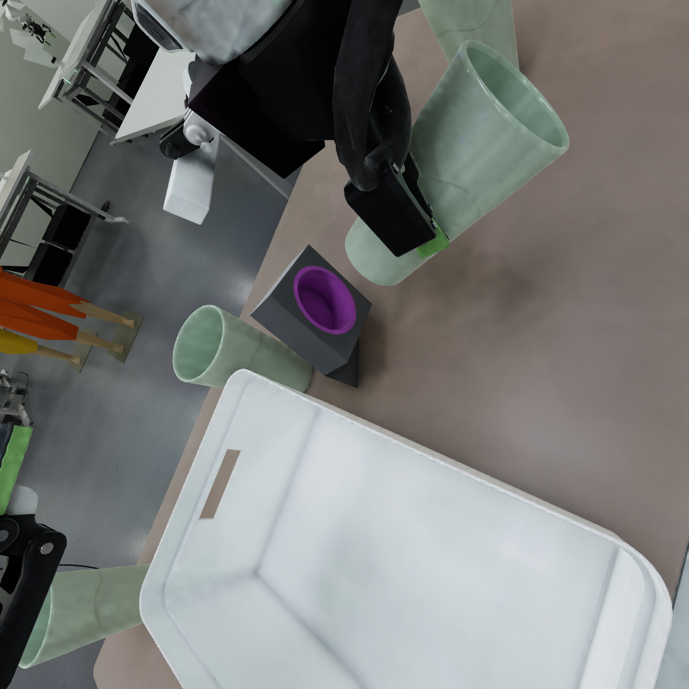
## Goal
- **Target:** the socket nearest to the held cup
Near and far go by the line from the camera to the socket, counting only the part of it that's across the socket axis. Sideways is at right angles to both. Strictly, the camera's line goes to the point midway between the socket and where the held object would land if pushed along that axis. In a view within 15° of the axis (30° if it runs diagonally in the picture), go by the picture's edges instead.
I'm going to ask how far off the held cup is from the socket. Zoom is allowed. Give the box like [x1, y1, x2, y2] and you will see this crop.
[240, 0, 630, 390]
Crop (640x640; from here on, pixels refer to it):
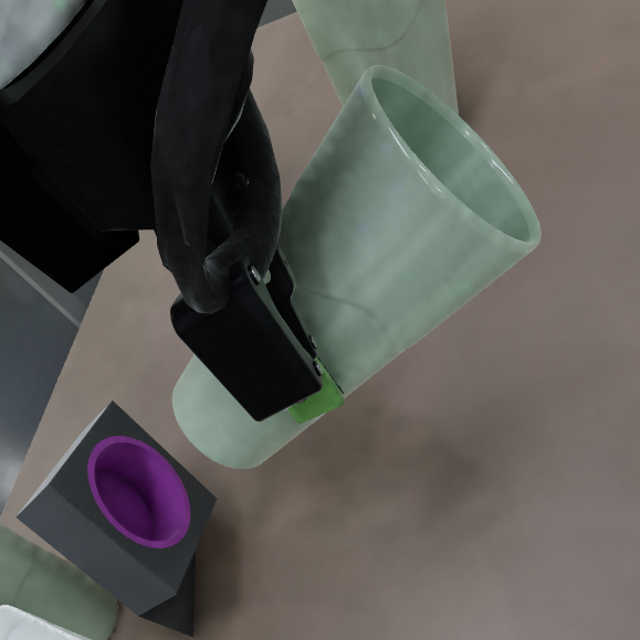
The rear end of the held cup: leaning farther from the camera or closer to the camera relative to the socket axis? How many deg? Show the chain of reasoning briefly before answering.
Leading end at x=221, y=421
50 mm back along its center line: x=275, y=361
If it were straight, that would be at x=287, y=367
The difference has a component of 4.9 px closer to the camera
At about 0.84 px/mm, that's 4.9 / 0.84 = 5.8 mm
Its rear end leans asin(5.8 / 50) = 7° that way, so its leading end points farther from the camera
So: closer, 7 degrees
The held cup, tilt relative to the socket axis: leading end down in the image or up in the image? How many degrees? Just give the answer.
down, 7 degrees
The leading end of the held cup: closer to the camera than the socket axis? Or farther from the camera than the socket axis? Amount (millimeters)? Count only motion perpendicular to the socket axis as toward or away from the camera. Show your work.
Leading end at x=221, y=421, socket at x=142, y=490
Gap along the axis ≈ 74.7 mm
Pushed straight in, it lands at x=144, y=484
Its miss has a component of 6.0 px farther from the camera
Scale that way ≈ 1.0 px/mm
Offset = 6.0 / 1.0 = 6.0 mm
So: farther, 6.0 mm
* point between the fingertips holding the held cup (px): x=312, y=348
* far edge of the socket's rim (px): x=168, y=469
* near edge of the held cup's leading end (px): x=191, y=446
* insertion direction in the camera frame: [-0.62, 0.39, 0.68]
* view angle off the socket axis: 49 degrees
